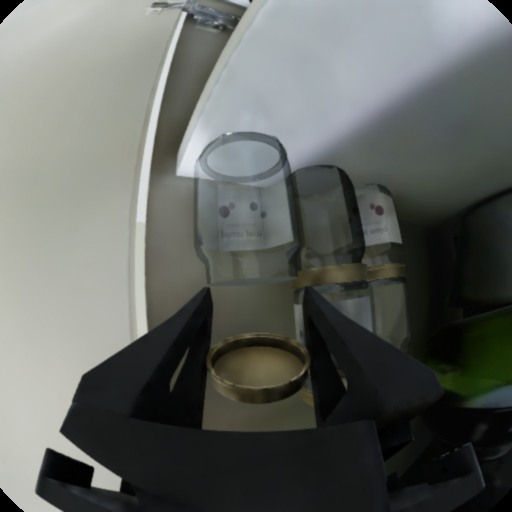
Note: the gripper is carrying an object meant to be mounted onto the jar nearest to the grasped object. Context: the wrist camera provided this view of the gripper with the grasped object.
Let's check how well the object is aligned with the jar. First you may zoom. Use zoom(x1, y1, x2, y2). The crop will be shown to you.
zoom(170, 240, 340, 410)
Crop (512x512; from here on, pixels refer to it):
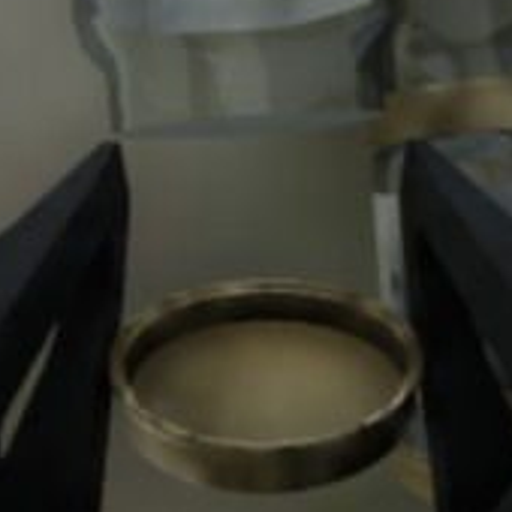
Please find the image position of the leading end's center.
(265, 348)
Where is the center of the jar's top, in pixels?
(248, 127)
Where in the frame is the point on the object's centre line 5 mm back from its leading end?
(266, 374)
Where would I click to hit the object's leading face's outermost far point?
(262, 278)
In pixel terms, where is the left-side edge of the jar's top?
(113, 136)
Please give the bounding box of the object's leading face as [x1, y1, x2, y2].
[108, 278, 425, 447]
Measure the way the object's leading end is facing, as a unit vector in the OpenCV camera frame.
[-0.01, -0.99, -0.14]
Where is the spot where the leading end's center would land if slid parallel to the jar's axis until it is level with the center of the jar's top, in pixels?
(248, 127)
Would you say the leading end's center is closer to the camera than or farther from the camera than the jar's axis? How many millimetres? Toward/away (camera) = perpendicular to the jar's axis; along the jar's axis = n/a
Hard to tell from this view: somewhere between 23.0 mm closer and 4.0 mm farther. I'd look again from closer, or from another side.
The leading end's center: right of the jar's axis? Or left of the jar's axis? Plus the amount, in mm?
Left, 0.1 mm
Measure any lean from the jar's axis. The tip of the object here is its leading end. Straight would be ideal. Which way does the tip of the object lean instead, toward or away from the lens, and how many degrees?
Toward the lens, 19°
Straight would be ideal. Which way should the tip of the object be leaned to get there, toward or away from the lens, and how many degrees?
Away from the lens, 19°
